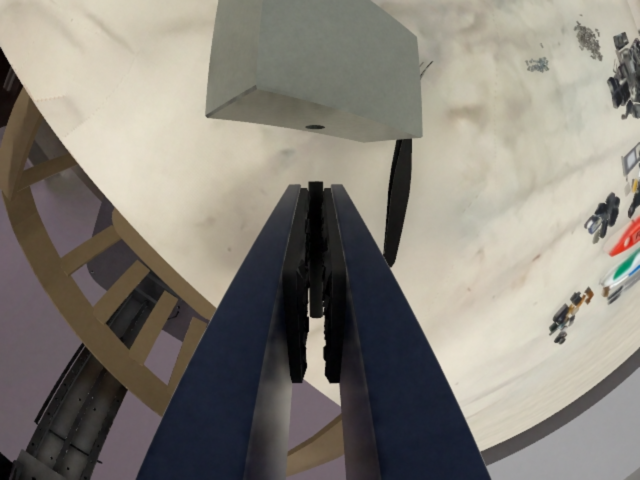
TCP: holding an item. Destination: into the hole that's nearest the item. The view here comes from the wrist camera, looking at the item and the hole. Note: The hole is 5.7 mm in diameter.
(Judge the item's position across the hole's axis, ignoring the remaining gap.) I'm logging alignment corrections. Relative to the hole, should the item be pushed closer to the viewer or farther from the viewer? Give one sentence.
It should be pushed closer to the viewer.
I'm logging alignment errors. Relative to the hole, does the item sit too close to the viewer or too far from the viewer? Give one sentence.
It sits too far from the viewer.
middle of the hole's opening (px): [315, 127]
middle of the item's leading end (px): [315, 181]
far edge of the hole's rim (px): [315, 129]
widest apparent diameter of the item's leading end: 15 px
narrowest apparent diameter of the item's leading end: 0 px
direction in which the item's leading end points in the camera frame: [0.00, -0.98, -0.17]
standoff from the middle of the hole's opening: 15.7 mm
